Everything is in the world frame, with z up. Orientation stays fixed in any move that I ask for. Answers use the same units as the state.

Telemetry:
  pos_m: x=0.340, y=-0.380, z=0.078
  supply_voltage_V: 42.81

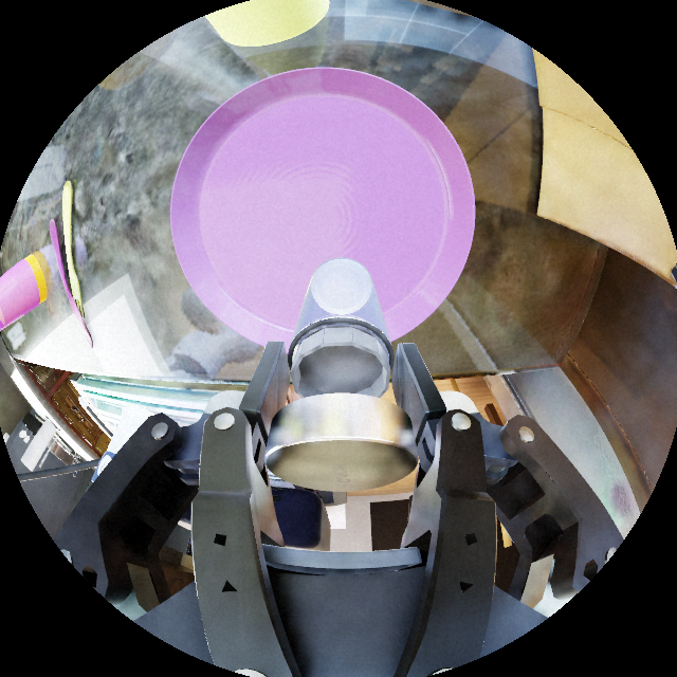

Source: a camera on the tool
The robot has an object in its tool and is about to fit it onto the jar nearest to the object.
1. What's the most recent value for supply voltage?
42.81 V
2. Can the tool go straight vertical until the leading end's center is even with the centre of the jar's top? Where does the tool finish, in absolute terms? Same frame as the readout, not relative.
x=0.340, y=-0.380, z=0.055
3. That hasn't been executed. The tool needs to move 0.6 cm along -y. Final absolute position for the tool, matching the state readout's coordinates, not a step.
x=0.340, y=-0.386, z=0.078
